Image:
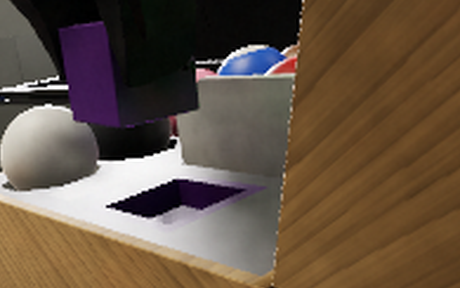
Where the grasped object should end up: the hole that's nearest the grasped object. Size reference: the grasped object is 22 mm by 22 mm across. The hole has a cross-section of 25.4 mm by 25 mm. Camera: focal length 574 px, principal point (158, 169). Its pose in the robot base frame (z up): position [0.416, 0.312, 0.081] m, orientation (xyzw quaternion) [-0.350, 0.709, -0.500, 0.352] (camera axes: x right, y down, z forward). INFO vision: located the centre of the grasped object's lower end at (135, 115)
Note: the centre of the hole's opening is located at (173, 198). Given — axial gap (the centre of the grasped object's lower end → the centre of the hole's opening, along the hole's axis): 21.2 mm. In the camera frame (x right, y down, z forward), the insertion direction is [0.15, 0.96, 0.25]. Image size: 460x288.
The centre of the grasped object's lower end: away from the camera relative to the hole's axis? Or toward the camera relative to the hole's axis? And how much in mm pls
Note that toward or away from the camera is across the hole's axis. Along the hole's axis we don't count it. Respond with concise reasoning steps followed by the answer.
Bottom at (135, 115), hole at (173, 198)
Gap along the axis ≈ 21.2 mm
Pushed straight in, it lands at (149, 201)
Its miss has a component of 0.9 px away from the camera
Scale that way ≈ 1.25 px/mm
Offset = 0.9 / 1.25 = 0.7 mm
Final answer: Away, 0.7 mm

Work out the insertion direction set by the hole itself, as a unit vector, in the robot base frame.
[0.00, 0.00, -1.00]

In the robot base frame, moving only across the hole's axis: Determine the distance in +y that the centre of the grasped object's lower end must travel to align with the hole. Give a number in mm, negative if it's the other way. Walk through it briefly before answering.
Move right ≈ 5.9 mm, along [-0.48, -0.88, 0.00]
Move away from the camera ≈ -0.7 mm, along [0.88, -0.48, 0.00]
y: 5.9 × -0.88 + -0.7 × -0.48 = -4.9 mm
Final answer: -4.9

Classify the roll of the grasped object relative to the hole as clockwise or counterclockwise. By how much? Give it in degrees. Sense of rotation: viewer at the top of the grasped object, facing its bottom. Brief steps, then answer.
Across its bottom, its midline runs from (94, 125) to (172, 107)
Matched to the hole, that would run from (96, 125) to (171, 107)
So it's rolled about 3° clockwise
Final answer: Clockwise, 3°

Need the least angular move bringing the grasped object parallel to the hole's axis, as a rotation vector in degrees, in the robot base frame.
[-1, 1, 0]

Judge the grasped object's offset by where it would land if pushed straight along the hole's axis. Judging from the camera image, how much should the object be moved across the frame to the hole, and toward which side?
5.9 mm toward the right

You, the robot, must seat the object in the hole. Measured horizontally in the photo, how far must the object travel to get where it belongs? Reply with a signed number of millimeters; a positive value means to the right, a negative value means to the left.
+5.9 mm

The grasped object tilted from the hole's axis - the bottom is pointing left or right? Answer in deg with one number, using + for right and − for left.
-2

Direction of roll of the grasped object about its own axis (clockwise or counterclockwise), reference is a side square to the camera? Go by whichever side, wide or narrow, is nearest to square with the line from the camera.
Counterclockwise

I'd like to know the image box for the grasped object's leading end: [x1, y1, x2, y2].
[72, 105, 201, 129]

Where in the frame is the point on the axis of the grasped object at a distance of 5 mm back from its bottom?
(132, 94)

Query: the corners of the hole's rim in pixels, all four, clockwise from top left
(102, 206), (178, 177), (247, 190), (168, 224)

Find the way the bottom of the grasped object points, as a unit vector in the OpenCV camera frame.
[0.12, 0.96, 0.25]

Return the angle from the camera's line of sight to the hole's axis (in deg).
72°

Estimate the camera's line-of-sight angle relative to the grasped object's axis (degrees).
81°

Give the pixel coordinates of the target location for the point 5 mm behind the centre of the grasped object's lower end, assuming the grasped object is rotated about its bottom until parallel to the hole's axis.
(132, 94)
